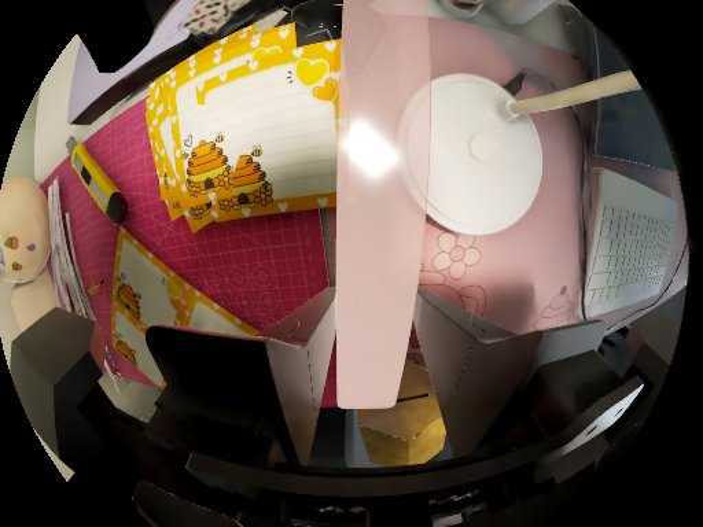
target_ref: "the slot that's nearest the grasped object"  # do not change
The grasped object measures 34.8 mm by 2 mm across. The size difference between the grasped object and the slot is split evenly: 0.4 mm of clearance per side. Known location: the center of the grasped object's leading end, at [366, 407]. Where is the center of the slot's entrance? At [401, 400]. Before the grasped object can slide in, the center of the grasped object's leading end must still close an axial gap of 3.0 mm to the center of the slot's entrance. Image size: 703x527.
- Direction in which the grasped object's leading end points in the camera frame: [-0.02, 0.94, 0.35]
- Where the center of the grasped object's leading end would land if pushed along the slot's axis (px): [366, 410]
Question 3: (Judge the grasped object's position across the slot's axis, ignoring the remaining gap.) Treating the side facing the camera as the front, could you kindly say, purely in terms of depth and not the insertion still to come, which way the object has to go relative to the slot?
Toward the back
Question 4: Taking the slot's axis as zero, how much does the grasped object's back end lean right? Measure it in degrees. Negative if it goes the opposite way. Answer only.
+11
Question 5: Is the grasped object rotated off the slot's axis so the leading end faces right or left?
Left
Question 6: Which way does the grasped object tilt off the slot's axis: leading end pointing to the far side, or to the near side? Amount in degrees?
Far side, 1°
